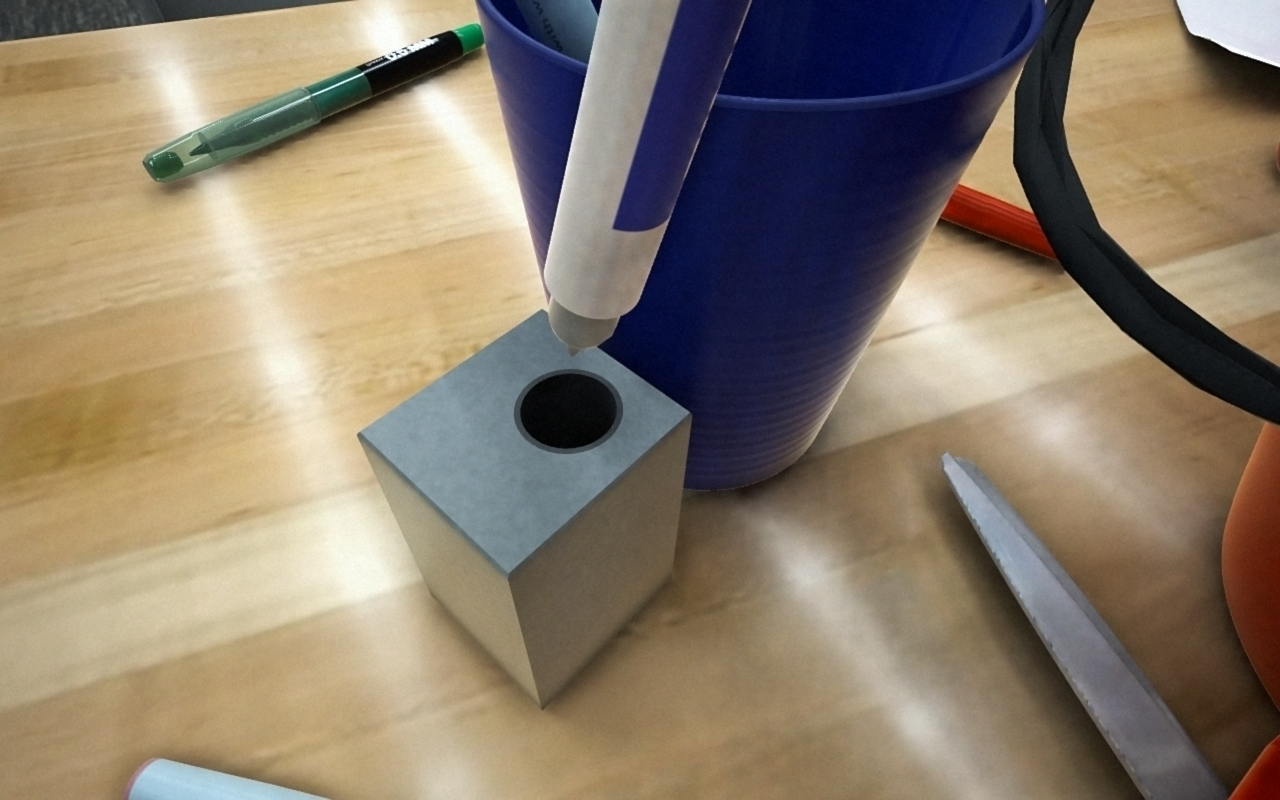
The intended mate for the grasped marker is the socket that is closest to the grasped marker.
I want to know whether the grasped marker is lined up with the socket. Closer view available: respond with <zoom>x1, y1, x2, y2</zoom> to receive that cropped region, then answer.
<zoom>360, 90, 830, 560</zoom>
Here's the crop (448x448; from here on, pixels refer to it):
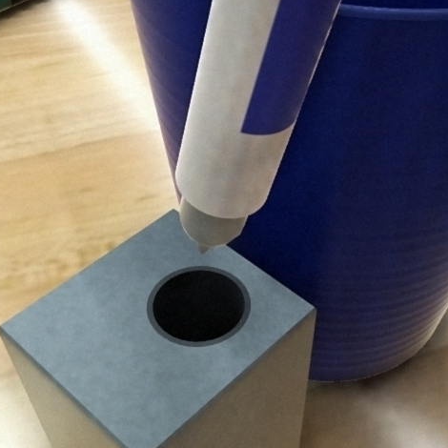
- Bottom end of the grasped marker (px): (201, 251)
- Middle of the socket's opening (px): (198, 304)
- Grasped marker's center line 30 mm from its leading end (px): (250, 85)
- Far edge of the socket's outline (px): (196, 270)
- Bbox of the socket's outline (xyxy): [152, 270, 244, 341]
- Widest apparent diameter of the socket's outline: 92 px
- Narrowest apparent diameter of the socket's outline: 71 px
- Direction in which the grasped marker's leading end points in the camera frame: [-0.25, 0.53, 0.81]
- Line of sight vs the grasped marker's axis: 37°
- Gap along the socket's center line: 11 mm
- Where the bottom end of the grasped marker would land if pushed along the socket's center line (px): (205, 301)
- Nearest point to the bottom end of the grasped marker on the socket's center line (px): (194, 254)

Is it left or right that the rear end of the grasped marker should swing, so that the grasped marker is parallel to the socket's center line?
Left

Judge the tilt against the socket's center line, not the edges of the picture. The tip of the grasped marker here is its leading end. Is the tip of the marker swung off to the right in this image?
No.

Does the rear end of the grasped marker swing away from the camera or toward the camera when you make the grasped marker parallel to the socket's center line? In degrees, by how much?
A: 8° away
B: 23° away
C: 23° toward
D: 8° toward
A
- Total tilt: 14°
